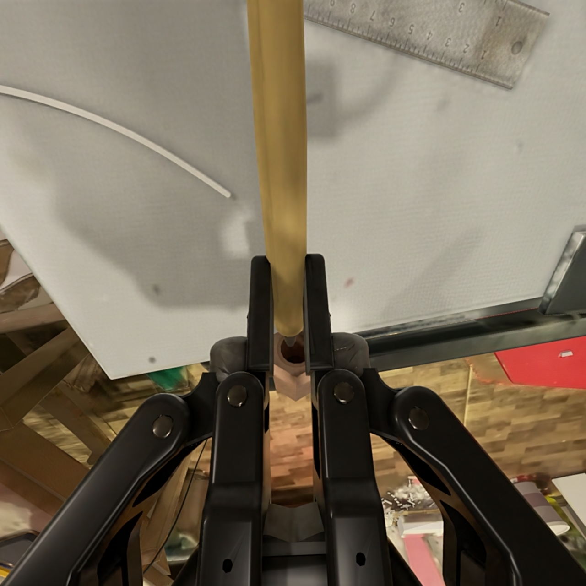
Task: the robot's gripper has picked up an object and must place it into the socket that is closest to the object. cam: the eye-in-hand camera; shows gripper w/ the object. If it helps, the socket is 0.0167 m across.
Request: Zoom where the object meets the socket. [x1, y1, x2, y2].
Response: [230, 270, 360, 400]
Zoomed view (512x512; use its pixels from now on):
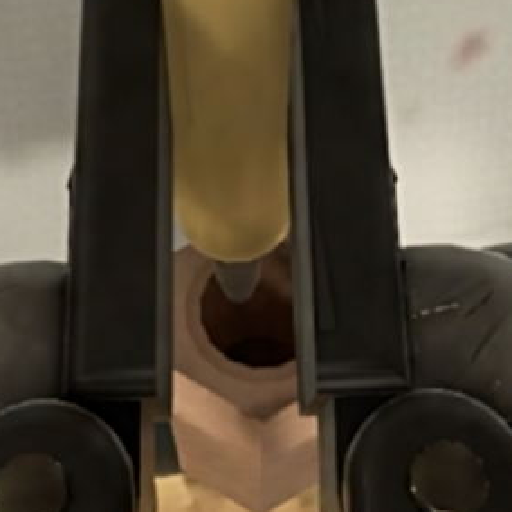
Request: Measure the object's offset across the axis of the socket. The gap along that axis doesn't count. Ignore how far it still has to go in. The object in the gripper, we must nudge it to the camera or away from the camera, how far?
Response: To the camera, 2.2 mm.
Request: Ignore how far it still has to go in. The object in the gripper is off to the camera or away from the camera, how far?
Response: Away from the camera, 2.2 mm.
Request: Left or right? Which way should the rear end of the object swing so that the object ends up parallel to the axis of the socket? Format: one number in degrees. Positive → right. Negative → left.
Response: 1
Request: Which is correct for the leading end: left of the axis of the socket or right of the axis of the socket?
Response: Left
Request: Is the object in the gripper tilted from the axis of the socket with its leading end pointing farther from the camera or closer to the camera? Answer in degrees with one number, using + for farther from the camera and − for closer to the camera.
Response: -4
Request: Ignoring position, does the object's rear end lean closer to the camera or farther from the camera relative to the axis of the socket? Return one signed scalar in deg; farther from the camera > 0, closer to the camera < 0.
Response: 4
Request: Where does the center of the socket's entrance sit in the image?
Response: [261, 307]
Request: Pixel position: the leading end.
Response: [238, 291]
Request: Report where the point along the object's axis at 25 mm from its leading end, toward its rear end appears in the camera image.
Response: [234, 188]
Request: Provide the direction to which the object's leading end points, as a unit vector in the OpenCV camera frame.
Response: [0.01, 0.63, 0.78]
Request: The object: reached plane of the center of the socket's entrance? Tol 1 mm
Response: Yes
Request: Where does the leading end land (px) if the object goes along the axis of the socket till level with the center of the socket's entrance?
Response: [238, 292]
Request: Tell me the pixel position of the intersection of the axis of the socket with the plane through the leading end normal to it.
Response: [261, 306]
